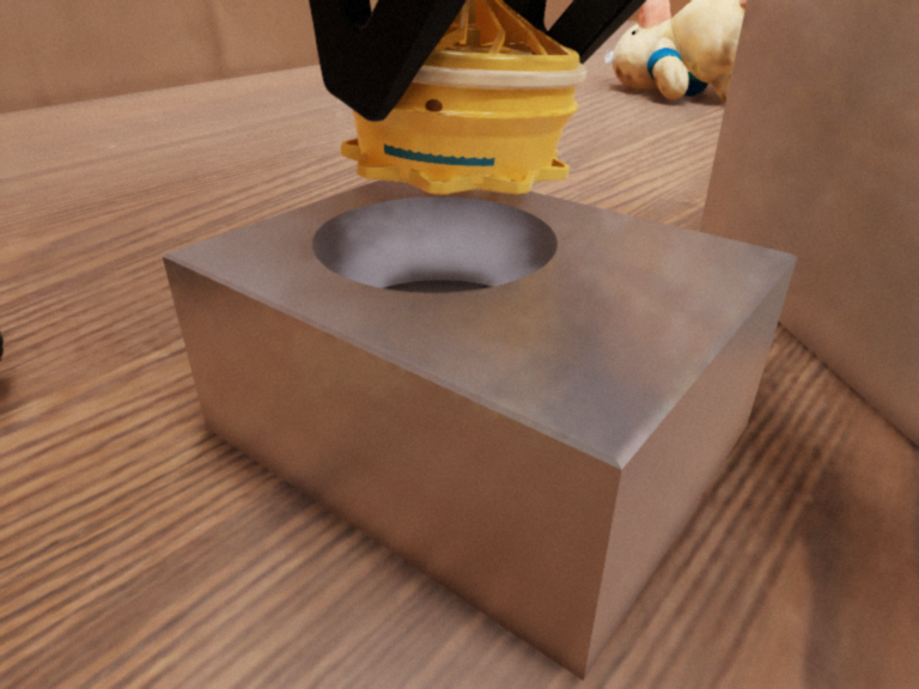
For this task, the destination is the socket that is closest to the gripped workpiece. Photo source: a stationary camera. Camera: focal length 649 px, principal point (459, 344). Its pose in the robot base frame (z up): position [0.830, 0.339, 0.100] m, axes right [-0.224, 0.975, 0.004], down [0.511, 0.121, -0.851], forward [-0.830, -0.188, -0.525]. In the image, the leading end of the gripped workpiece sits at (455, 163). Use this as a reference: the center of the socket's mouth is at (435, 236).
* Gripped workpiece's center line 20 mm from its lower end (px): (460, 67)
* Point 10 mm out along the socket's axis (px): (434, 192)
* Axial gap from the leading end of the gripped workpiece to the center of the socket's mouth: 12.3 mm
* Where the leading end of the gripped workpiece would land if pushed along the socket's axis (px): (455, 215)
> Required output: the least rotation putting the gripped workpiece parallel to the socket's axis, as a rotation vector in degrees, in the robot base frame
[3, 3, 0]
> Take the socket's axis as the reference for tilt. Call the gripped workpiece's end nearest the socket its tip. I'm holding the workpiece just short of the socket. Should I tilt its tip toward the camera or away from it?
Away from the camera.
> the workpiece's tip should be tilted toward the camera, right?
no
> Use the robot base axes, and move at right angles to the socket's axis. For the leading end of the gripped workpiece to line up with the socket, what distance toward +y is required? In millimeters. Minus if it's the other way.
-1.2
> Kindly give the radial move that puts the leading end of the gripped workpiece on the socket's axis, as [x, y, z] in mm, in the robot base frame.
[14.0, -1.2, 0.0]
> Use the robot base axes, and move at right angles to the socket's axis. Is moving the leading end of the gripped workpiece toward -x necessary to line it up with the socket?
No
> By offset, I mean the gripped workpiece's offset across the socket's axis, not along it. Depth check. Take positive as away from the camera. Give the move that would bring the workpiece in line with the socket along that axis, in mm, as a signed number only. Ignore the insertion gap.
-13.3
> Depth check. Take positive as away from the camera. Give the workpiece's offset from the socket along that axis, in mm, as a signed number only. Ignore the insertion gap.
+13.3
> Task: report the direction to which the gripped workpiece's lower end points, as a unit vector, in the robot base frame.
[0.05, -0.05, -1.00]
